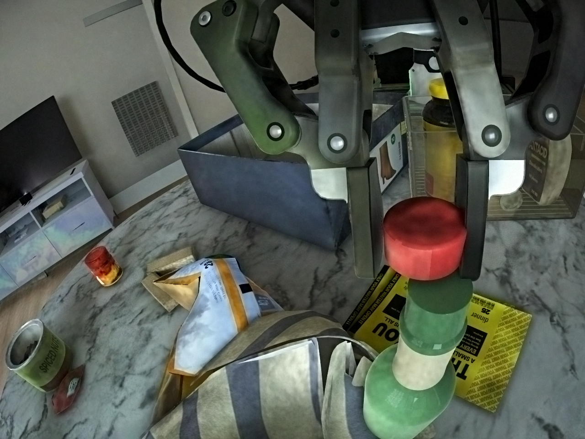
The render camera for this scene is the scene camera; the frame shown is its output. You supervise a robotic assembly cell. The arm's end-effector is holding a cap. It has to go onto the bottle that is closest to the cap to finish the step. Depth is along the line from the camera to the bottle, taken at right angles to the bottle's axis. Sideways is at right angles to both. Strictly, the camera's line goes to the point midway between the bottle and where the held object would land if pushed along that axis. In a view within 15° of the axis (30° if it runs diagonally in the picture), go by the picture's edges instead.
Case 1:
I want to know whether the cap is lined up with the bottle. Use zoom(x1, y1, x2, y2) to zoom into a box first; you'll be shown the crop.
zoom(300, 180, 500, 380)
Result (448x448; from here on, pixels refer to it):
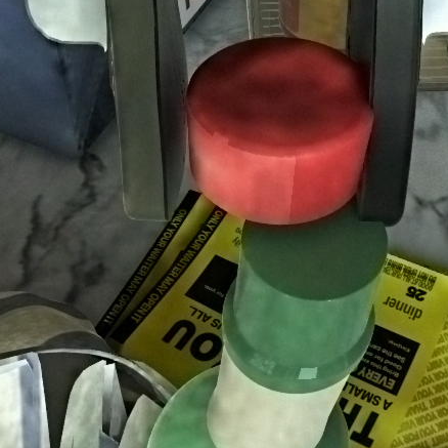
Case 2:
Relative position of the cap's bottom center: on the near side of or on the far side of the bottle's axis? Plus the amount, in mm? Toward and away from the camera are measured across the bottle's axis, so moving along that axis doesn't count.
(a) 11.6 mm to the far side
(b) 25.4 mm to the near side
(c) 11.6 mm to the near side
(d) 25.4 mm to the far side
a
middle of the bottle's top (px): (316, 236)
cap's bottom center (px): (277, 157)
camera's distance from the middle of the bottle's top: 9.5 cm
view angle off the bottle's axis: 40°
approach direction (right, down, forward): [0.24, 0.79, 0.57]
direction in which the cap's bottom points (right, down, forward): [0.24, 0.78, 0.57]
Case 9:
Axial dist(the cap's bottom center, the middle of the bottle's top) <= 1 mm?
no
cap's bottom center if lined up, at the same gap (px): (318, 222)
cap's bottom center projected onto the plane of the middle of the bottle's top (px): (276, 172)
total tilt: 0°
